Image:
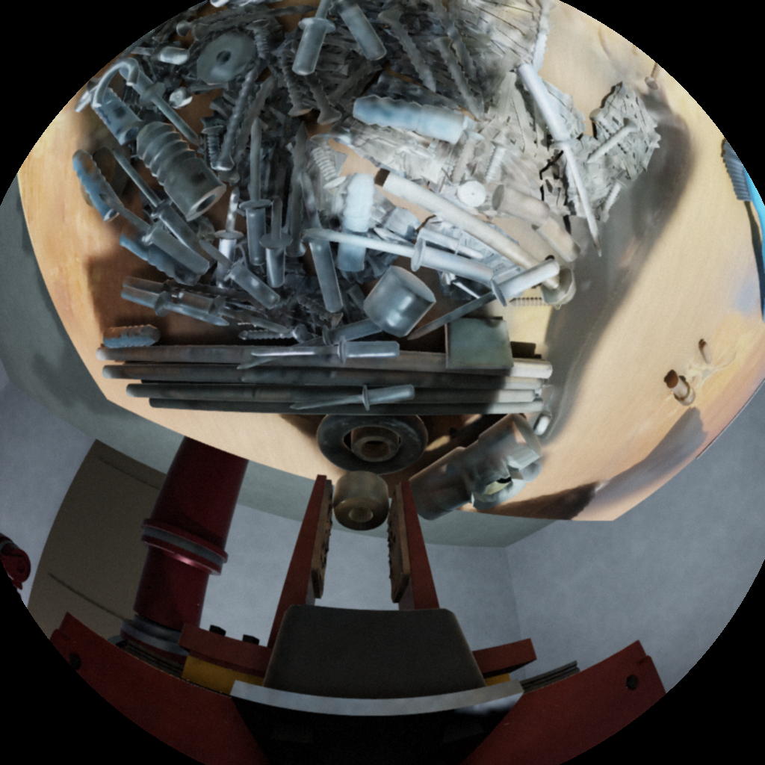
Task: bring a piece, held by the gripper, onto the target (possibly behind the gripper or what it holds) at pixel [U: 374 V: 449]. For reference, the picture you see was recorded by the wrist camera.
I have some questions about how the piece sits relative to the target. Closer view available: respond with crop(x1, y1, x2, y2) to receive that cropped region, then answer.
crop(290, 390, 430, 530)
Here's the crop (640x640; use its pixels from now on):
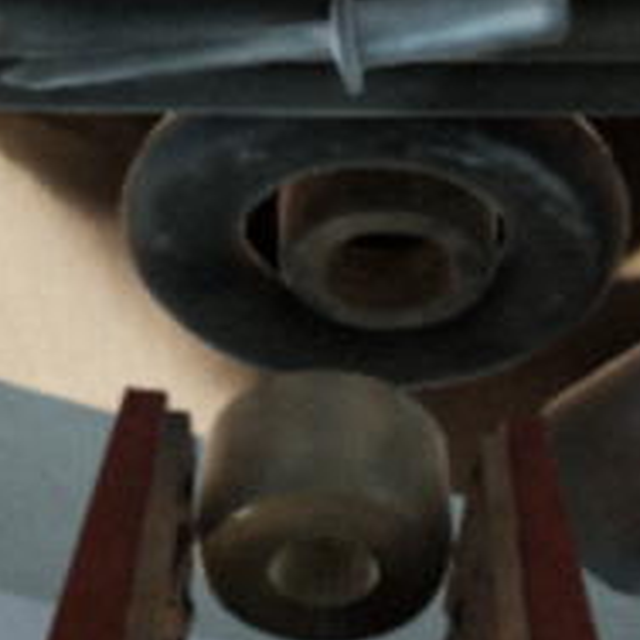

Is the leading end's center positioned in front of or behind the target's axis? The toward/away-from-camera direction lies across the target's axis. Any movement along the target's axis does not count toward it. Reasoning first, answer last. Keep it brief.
Leading end at (325, 461), target at (387, 273)
Gap along the axis ≈ 20.5 mm
Pushed straight on, it lands at (332, 283)
Its miss has a component of 11.8 px away from the viewer
Scale that way ≈ 5.75 px/mm
Offset = 11.8 / 5.75 = 2.1 mm
So: Behind

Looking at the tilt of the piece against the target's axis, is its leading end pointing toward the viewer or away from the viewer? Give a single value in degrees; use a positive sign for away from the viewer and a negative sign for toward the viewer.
18
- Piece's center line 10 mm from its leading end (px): (323, 539)
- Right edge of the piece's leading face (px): (447, 462)
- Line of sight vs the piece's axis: 44 degrees
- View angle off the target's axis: 54 degrees
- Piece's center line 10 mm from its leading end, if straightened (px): (322, 558)
